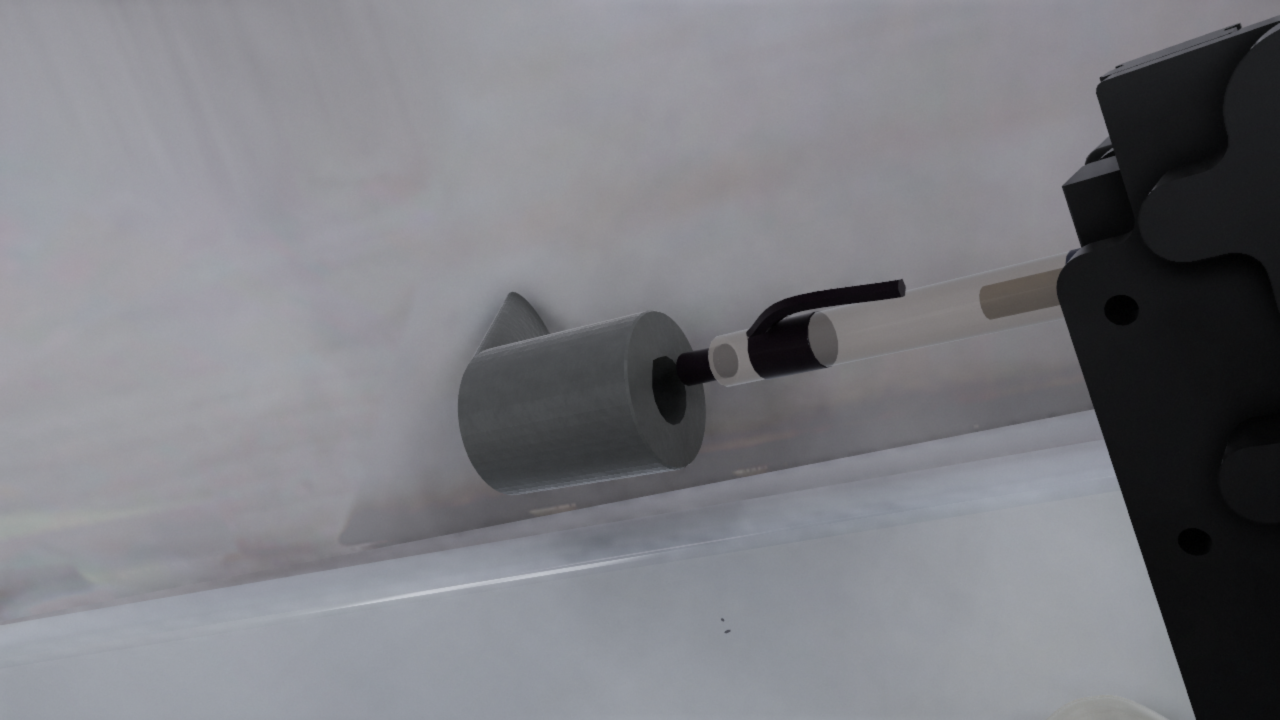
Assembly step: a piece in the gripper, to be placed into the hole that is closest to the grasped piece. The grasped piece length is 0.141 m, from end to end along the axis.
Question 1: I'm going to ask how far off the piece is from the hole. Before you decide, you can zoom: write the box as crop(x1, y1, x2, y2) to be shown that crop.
crop(620, 260, 900, 540)
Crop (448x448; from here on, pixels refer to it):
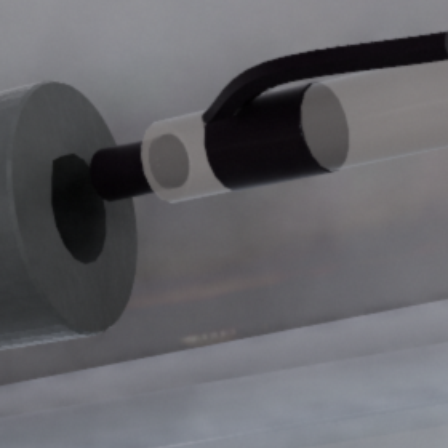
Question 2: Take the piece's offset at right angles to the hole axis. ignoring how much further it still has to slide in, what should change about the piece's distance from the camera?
make it closer
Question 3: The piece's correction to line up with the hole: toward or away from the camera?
Toward
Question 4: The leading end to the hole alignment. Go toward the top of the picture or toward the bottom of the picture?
down
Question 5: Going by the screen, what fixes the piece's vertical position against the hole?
Bring it lower
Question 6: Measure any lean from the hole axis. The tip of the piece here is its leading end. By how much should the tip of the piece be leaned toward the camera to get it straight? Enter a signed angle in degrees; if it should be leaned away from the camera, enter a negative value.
11°
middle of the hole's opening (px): (78, 206)
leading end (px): (105, 175)
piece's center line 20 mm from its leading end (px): (230, 148)
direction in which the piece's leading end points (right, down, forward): [-0.75, 0.18, 0.64]
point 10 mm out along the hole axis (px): (145, 192)
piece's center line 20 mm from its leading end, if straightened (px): (244, 146)
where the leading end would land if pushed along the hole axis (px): (84, 179)
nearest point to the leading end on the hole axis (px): (99, 201)
